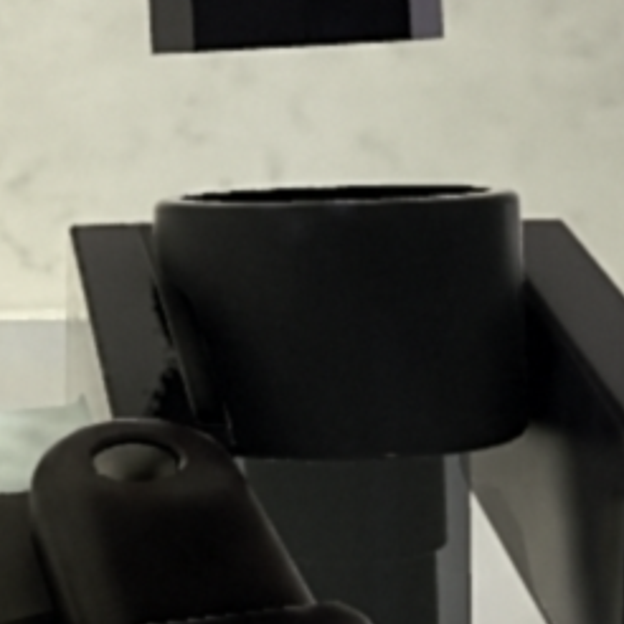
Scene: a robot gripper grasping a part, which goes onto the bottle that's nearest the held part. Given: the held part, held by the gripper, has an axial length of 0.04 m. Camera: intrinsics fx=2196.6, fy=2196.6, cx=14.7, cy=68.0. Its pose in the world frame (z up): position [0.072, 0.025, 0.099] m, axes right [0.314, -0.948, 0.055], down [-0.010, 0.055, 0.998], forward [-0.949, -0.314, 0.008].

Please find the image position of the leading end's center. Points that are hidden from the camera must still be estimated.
(334, 193)
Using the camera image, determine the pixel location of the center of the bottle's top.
(295, 47)
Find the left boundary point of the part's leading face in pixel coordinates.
(152, 198)
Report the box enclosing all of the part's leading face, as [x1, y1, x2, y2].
[153, 183, 520, 204]
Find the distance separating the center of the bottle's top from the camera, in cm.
15.9 cm
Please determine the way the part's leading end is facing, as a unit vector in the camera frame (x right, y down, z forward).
[-0.04, -1.00, 0.01]
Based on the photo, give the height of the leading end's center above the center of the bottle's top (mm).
10.6 mm
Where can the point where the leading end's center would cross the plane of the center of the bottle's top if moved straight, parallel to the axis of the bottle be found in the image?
(326, 45)
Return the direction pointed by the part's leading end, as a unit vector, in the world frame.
[-0.01, -0.03, -1.00]
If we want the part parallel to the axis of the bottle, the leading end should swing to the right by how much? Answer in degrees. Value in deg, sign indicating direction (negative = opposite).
-1
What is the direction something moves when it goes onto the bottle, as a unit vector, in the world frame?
[0.00, 0.00, -1.00]
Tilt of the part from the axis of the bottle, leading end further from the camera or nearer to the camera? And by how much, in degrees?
further, 1°
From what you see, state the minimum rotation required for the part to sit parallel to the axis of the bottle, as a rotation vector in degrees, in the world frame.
[1, -1, 0]
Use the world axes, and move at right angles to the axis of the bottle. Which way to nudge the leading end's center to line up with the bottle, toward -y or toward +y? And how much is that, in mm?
+y, 1.8 mm
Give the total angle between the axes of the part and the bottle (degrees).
2°
